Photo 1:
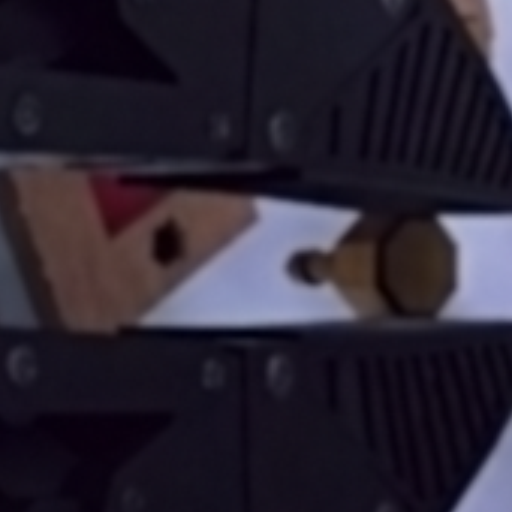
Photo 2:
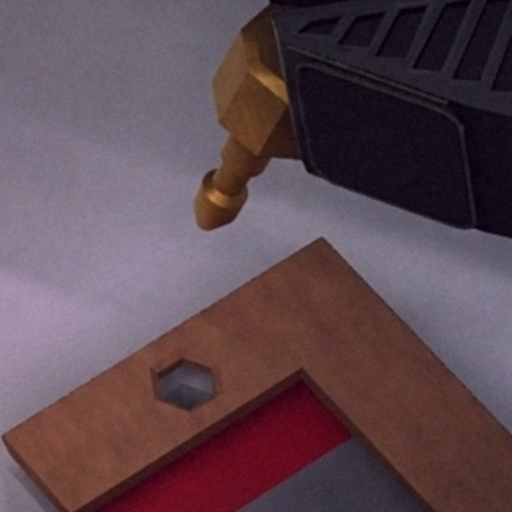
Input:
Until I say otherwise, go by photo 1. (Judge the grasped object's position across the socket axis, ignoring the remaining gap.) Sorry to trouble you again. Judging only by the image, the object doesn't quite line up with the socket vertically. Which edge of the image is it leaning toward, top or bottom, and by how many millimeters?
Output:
Bottom, 2.9 mm

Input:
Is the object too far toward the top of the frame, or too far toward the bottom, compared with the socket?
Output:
Too far toward the bottom

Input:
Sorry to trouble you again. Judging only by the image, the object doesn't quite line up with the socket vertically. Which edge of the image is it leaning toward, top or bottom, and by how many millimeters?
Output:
Bottom, 2.9 mm

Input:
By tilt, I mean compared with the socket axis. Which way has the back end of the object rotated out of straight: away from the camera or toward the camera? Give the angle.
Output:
Toward the camera, 19°

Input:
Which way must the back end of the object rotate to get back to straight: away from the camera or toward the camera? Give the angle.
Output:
Away from the camera, 19°

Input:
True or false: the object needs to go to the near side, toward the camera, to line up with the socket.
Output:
False
